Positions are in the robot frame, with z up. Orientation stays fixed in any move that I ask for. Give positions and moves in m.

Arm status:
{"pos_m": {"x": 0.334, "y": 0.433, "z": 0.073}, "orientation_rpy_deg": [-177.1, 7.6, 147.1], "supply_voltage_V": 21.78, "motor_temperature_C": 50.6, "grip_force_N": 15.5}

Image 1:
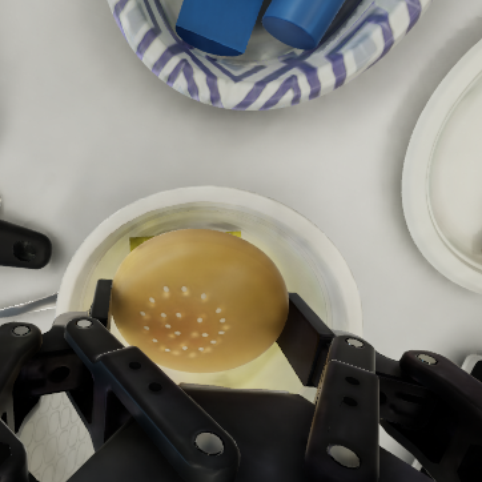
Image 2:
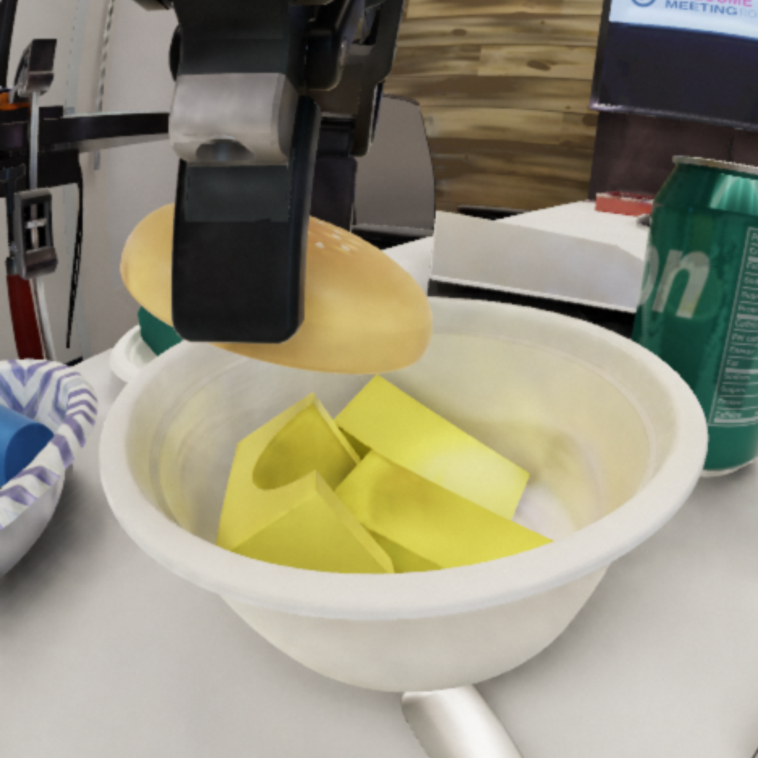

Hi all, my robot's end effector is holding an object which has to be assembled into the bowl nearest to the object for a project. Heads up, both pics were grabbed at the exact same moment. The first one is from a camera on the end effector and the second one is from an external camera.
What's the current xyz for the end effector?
{"x": 0.334, "y": 0.433, "z": 0.073}
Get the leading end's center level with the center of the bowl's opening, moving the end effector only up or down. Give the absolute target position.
{"x": 0.334, "y": 0.433, "z": 0.051}
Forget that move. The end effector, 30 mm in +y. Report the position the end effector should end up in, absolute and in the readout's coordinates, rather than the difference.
{"x": 0.334, "y": 0.463, "z": 0.073}
